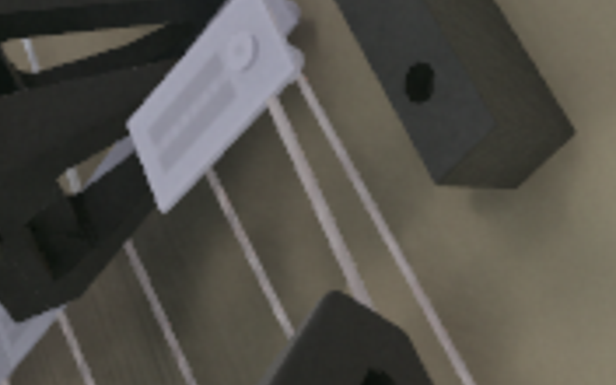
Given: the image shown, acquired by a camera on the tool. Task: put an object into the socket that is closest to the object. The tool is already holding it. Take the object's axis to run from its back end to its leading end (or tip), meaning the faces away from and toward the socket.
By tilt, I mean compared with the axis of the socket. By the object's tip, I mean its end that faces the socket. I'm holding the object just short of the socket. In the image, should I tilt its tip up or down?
Up
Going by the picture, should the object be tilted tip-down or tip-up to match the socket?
tip-up
